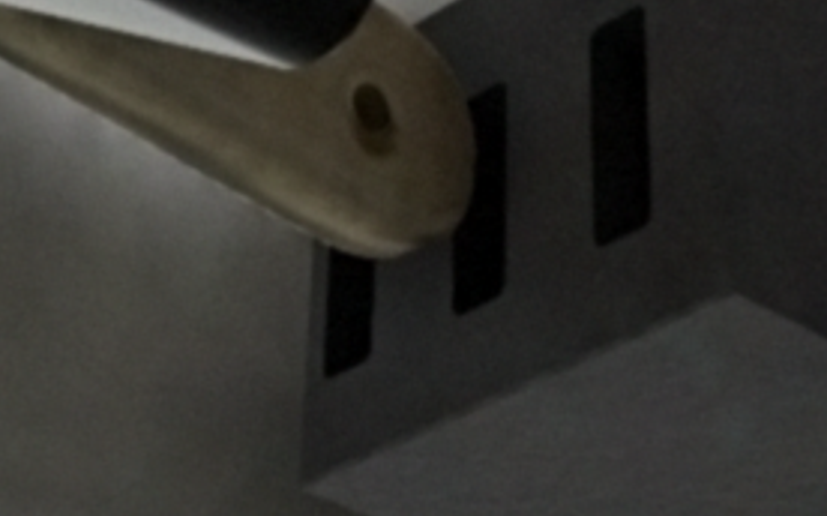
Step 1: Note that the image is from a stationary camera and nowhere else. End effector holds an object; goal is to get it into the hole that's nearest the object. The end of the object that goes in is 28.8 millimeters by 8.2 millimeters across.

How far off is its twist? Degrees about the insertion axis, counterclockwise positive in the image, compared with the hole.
-4
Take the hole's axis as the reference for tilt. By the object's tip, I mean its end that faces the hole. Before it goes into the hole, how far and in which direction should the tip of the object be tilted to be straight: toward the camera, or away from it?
4° toward the camera
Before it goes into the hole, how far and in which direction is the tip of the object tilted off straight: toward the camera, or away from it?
4° away from the camera
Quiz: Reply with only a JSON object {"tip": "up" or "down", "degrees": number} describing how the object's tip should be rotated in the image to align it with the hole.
{"tip": "up", "degrees": 2}
